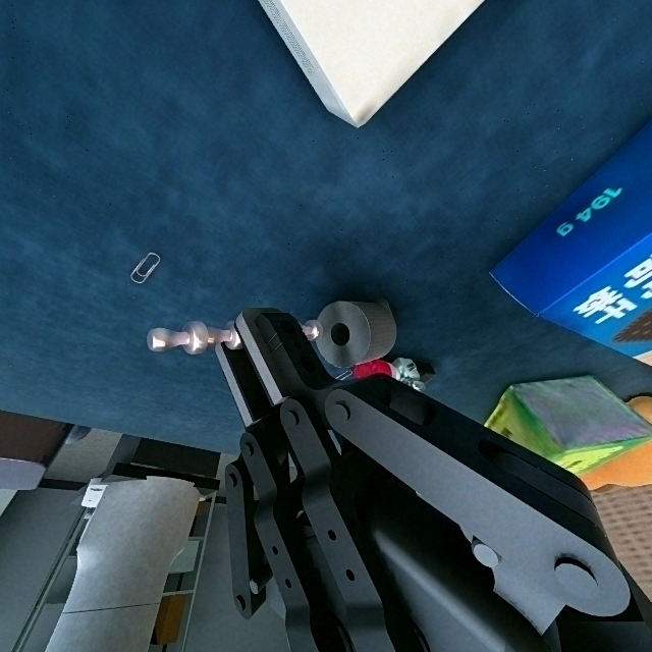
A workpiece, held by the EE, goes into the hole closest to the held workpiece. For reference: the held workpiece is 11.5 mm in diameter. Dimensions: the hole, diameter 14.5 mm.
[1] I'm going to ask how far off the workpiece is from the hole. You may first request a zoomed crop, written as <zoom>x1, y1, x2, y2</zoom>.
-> <zoom>290, 280, 400, 390</zoom>
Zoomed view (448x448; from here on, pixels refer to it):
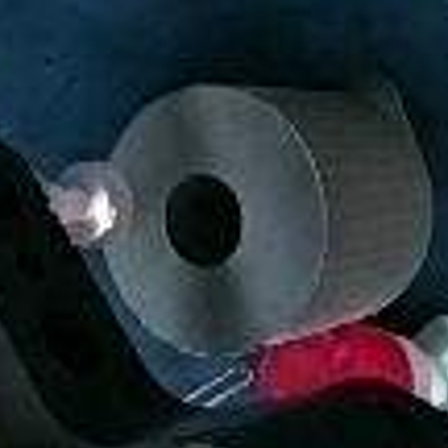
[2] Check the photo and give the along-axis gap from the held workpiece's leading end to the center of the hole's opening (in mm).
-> 24.2
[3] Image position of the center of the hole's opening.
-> (202, 220)
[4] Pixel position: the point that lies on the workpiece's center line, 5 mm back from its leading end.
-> (77, 205)
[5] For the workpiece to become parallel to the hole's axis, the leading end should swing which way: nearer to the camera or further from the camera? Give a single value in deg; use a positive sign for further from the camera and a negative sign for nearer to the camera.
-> -0.4
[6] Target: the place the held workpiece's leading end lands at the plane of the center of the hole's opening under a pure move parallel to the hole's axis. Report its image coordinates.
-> (202, 195)
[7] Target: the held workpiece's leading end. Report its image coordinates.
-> (101, 203)
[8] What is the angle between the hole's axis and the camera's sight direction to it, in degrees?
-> 34.7
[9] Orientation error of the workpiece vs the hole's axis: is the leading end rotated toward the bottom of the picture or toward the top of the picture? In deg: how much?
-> 0.6° down
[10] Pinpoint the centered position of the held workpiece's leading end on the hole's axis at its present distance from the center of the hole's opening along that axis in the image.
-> (101, 232)
